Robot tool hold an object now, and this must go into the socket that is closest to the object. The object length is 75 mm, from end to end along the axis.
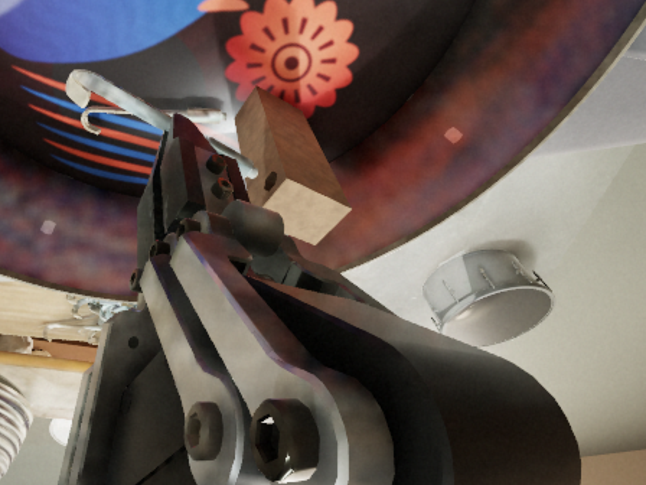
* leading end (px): (256, 174)
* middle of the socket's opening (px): (270, 181)
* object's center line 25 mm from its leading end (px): (201, 143)
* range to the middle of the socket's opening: 15.6 cm
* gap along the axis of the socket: 10 mm
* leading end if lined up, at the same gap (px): (250, 171)
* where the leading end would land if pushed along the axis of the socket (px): (277, 184)
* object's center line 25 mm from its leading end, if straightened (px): (200, 148)
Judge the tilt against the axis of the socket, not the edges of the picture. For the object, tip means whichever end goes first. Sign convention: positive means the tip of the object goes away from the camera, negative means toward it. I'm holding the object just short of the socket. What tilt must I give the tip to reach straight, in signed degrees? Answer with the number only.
7.9
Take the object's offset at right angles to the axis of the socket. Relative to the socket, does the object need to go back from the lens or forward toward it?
Back from the lens, 6 mm.
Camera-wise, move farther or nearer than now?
Farther
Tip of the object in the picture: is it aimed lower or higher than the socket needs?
lower
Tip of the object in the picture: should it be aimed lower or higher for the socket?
higher
